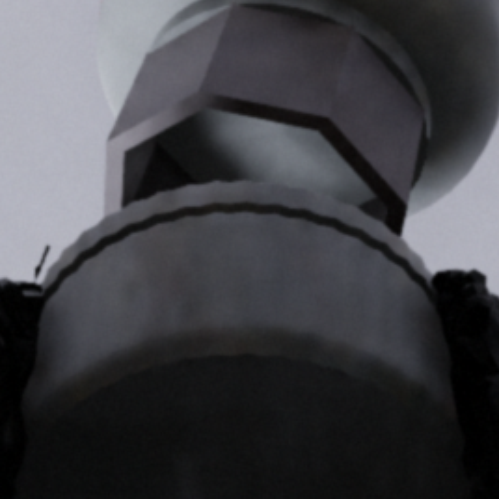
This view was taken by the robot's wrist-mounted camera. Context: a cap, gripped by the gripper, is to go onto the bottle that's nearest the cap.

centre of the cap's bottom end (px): (238, 350)
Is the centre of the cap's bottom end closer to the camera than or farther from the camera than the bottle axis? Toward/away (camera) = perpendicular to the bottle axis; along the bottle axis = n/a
farther
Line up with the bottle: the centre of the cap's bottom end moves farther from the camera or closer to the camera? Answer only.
closer
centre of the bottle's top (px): (248, 219)
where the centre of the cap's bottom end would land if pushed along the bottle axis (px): (270, 240)
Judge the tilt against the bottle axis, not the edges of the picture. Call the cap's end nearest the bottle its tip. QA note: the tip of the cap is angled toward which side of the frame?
Left
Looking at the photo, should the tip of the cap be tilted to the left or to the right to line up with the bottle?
To the right.
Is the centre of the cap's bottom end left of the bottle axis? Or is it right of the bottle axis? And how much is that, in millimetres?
right, 2.0 mm
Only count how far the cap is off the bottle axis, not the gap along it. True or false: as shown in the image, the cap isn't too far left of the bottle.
True
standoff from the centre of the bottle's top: 11.2 mm
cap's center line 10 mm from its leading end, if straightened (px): (205, 465)
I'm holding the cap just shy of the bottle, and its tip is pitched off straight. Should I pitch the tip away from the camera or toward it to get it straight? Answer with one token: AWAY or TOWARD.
TOWARD
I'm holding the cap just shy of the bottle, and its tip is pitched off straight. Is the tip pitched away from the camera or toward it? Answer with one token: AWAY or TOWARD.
AWAY
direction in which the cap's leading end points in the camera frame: [0.00, -0.51, 0.86]
